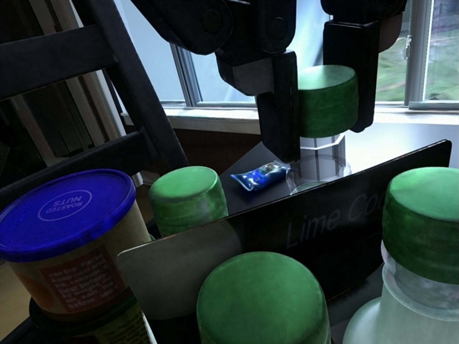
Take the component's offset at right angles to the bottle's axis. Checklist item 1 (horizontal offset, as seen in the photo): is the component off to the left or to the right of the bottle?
Right
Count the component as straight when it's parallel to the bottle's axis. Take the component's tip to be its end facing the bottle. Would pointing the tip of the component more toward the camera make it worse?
No
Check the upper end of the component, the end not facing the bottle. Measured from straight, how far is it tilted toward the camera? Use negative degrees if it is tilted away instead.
6°
